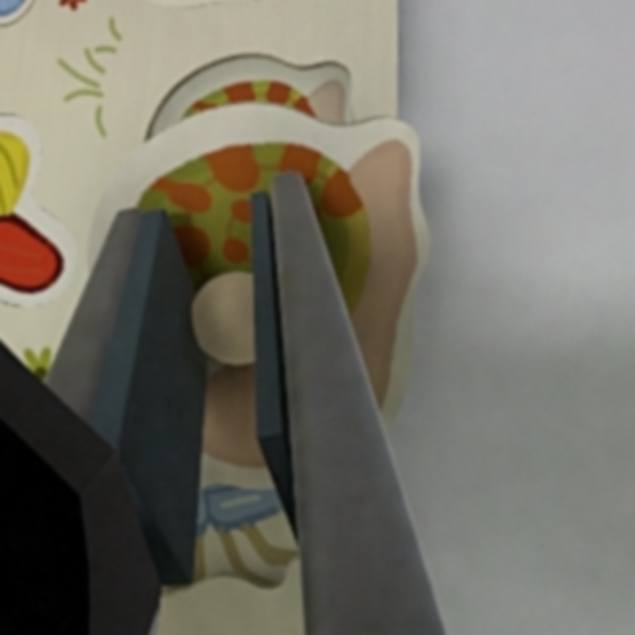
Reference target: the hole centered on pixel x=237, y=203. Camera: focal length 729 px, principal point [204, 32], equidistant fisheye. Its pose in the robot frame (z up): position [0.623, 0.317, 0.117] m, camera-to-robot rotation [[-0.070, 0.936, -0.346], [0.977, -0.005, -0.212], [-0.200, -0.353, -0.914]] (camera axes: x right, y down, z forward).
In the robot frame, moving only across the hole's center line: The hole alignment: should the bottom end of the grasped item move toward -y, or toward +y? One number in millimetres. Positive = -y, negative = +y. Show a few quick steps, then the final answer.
Move to the right ≈ -8.3 mm, along [-0.07, 1.00, 0.00]
Move toward the bottom of the picture ≈ -25.9 mm, along [1.00, 0.07, 0.00]
y: -8.3 × 1.0 + -25.9 × 0.07 = -10.1 mm
Final answer: 10.1

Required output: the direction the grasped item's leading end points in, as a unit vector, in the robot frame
[-0.36, -0.11, -0.93]

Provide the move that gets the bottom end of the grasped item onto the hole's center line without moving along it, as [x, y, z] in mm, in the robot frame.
[-25.2, -10.2, 0.0]

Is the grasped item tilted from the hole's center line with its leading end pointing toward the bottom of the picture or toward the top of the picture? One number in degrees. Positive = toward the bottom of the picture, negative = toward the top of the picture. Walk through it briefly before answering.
Leading end at [242, 330]
10 mm back along its center line: [239, 359]
If it were straight, that would be at [231, 332]
The difference has a component of 26.4 px toward the bottom of the picture
At about 7.21 px/mm, that's 26.4 / 7.21 = 3.7 mm
Its tail end leans asin(3.7 / 10) = 22° that way, so its leading end points toward the top of the picture
Final answer: -22

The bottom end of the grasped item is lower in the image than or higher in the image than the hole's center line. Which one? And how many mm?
Lower, 25.9 mm

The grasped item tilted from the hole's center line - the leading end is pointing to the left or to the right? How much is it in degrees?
Left, 5°

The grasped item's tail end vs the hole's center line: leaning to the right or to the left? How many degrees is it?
Right, 5°

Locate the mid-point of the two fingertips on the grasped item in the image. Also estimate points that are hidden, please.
[227, 264]

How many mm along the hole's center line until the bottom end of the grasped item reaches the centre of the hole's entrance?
Can't tell exactly when looking along the axis: roughly 35 to 52 mm. A side view would help.

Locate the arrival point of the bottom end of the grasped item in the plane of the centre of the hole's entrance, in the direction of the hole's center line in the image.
[277, 320]
